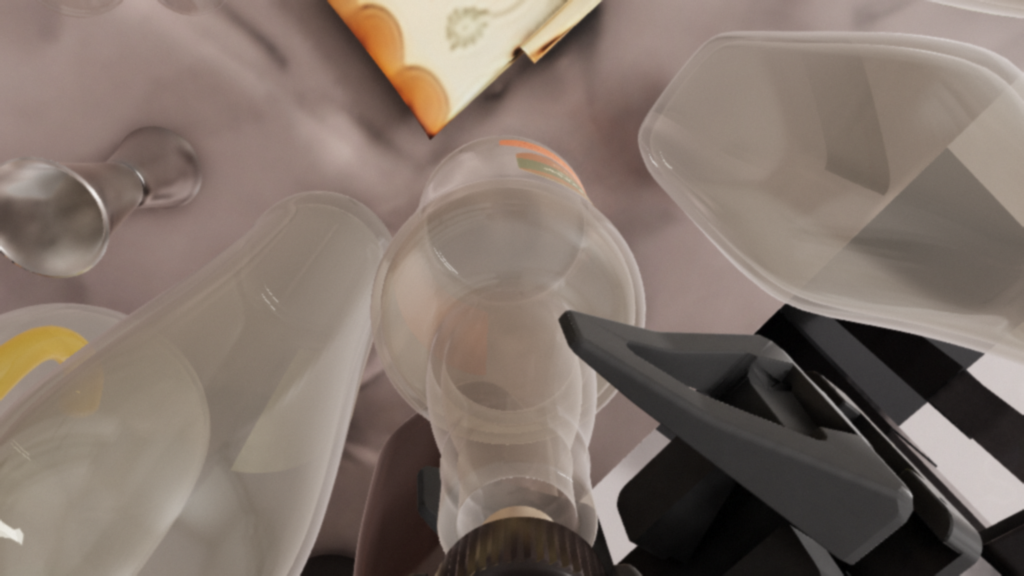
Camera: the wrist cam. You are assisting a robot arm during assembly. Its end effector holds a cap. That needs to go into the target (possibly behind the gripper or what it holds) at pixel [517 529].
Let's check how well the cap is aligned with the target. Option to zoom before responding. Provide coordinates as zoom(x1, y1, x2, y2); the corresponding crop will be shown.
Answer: zoom(340, 316, 600, 576)
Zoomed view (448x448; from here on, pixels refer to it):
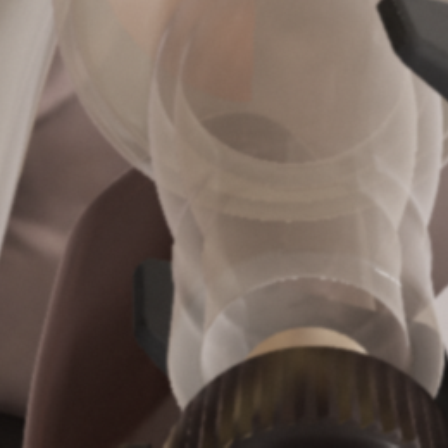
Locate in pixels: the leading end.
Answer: [308, 390]
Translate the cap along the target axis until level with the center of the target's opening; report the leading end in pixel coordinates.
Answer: [306, 356]
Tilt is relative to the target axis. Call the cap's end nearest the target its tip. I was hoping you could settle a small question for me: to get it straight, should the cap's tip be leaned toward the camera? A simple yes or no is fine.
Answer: Yes
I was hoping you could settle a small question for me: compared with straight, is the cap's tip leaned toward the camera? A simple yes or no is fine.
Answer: No
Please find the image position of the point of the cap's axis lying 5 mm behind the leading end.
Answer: [309, 418]
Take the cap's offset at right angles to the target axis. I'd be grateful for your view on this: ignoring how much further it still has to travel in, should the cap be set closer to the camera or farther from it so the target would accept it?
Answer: farther
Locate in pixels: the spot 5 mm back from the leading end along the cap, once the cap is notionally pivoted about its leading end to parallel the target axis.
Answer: [309, 426]
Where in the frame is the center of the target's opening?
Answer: [306, 368]
